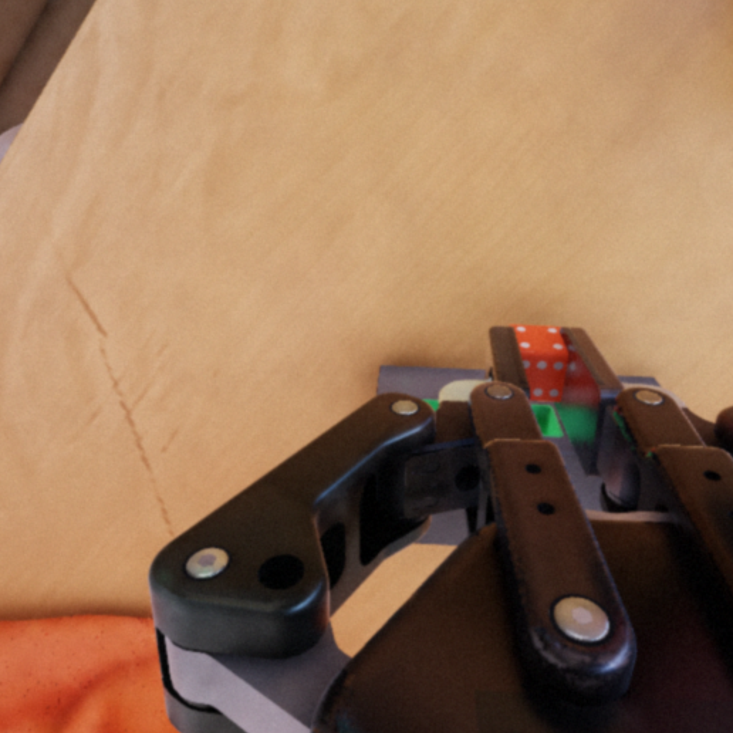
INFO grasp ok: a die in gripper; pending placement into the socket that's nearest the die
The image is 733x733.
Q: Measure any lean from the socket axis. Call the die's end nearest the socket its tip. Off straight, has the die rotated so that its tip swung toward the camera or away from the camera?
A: Away from the camera
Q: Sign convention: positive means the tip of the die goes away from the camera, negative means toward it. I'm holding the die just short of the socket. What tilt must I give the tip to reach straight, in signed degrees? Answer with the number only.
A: -7.2
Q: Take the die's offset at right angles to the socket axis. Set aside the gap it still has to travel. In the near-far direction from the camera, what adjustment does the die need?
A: Move it farther from the camera.
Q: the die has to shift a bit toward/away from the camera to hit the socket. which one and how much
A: away, 4.5 mm
